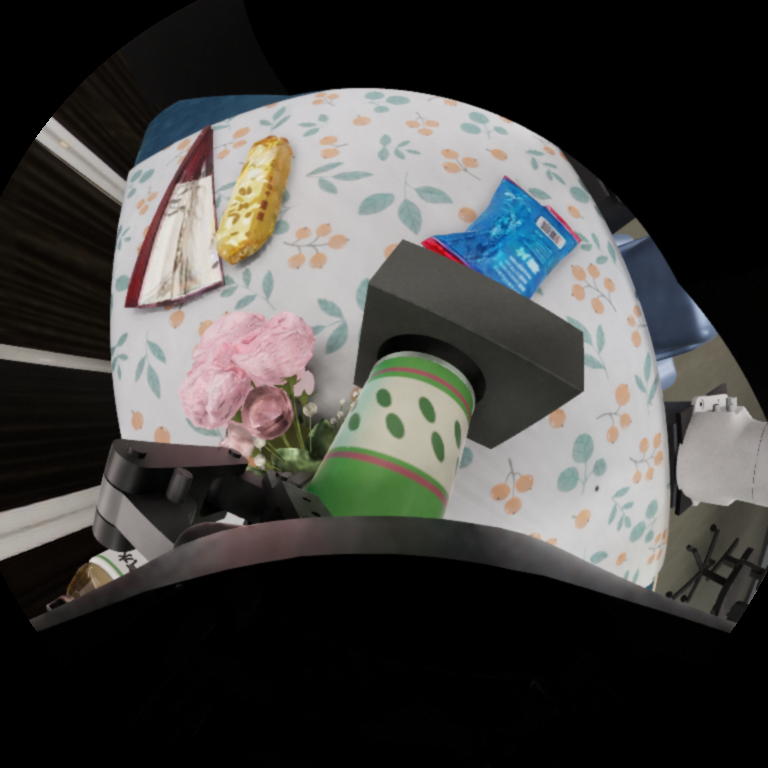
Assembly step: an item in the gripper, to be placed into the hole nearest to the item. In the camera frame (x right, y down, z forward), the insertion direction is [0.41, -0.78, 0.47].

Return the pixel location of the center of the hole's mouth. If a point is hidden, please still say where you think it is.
[429, 376]
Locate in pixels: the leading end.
[421, 393]
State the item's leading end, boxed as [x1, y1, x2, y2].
[371, 351, 475, 426]
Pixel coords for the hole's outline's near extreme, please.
[444, 341]
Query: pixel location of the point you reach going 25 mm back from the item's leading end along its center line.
[408, 426]
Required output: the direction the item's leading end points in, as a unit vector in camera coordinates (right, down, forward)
[0.36, -0.70, 0.61]
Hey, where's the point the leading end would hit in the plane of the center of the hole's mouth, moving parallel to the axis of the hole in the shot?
[426, 380]
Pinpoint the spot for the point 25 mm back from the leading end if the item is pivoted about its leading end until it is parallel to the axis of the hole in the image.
[405, 428]
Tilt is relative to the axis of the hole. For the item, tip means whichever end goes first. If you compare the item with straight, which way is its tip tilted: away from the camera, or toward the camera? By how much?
Away from the camera, 9 degrees
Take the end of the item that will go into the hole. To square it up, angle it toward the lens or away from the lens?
Toward the lens
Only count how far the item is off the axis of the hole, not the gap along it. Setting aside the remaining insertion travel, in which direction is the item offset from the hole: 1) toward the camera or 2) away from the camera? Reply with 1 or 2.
2
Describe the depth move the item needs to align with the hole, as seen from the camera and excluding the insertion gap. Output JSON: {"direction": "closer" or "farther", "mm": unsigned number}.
{"direction": "closer", "mm": 5.7}
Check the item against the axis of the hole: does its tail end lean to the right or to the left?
Right
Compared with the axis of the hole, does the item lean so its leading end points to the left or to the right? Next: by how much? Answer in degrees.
2° left
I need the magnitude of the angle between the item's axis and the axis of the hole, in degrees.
10
